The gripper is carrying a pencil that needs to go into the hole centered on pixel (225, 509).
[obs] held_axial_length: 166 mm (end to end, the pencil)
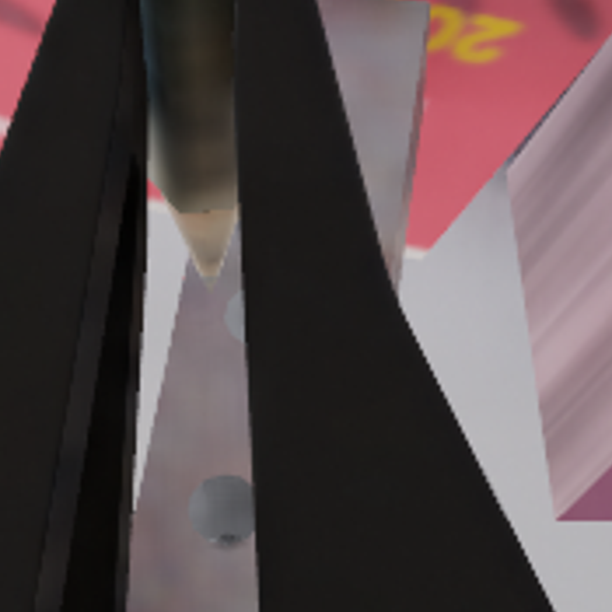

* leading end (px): [210, 295]
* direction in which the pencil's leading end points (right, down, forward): [0.06, 0.68, 0.73]
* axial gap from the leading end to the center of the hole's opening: 19 mm
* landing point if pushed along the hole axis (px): [219, 405]
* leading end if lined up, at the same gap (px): [217, 404]
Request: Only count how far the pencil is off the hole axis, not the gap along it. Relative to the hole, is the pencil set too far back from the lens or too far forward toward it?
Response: Too far back from the lens, 10 mm.
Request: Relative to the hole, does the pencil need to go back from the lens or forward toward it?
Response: Forward toward the lens, 10 mm.
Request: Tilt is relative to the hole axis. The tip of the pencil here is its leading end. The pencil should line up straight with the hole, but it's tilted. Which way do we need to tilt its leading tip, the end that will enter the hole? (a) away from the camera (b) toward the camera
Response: a
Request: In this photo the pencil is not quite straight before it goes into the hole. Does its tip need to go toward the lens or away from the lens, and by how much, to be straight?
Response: Away from the lens, 4.4°
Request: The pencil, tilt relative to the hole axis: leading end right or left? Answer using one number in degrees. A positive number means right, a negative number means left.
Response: -0.5
